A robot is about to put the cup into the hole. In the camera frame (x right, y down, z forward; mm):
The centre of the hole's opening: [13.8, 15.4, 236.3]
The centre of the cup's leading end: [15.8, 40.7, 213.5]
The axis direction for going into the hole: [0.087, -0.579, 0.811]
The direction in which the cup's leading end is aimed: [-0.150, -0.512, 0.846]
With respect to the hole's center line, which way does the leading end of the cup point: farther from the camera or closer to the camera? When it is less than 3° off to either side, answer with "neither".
farther
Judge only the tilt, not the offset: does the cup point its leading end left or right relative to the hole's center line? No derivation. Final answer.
left
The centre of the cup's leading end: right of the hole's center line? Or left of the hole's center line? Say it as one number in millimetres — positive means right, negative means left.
4.9
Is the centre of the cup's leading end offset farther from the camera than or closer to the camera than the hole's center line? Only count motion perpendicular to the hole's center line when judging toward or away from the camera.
farther
